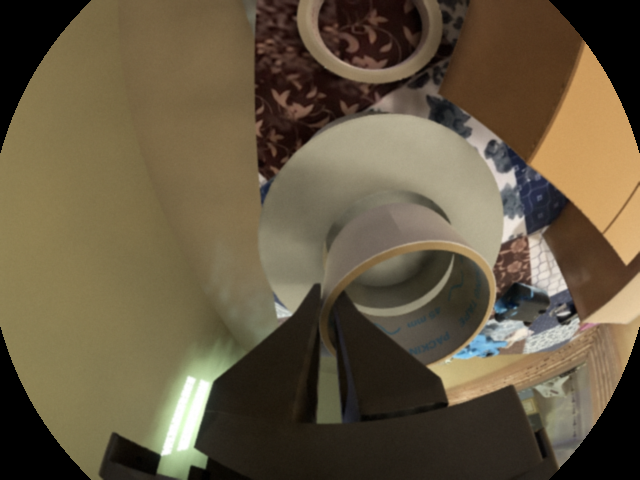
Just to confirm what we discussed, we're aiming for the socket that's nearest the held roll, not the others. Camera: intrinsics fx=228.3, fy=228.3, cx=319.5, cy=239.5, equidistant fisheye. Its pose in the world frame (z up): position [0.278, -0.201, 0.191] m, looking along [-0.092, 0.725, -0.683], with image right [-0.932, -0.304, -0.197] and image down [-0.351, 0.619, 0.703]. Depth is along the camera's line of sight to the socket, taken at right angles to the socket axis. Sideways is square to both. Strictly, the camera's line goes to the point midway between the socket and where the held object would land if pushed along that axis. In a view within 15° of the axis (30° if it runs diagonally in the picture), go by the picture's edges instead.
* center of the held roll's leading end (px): (395, 270)
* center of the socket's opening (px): (391, 258)
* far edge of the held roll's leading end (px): (410, 315)
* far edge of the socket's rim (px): (407, 304)
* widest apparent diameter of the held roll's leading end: 136 px
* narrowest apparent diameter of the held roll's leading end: 113 px
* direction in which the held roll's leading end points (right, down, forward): [0.09, -0.43, 0.90]
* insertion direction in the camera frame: [0.08, -0.45, 0.89]
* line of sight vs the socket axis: 33.5 degrees
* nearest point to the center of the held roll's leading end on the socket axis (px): (394, 264)
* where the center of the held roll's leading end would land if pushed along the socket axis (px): (393, 263)
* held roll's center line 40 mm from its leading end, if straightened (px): (411, 319)
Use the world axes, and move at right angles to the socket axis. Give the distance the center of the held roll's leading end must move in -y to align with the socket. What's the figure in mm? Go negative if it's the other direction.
3.0
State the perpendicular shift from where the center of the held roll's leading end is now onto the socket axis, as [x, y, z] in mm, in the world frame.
[2.8, -3.0, -1.1]
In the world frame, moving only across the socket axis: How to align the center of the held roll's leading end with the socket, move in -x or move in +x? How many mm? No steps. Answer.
+x, 2.8 mm
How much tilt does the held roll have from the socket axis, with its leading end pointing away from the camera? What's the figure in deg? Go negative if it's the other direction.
1.1
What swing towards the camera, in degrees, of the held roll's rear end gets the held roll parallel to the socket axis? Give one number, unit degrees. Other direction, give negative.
-1.1
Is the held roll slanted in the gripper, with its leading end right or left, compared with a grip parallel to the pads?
right
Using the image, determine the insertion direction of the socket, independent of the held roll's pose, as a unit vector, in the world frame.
[0.00, 0.34, -0.94]
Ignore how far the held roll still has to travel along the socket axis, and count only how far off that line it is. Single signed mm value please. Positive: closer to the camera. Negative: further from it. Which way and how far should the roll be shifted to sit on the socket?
4.2
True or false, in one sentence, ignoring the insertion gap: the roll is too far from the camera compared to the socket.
True, it is too far from the camera.
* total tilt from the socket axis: 1.1 degrees
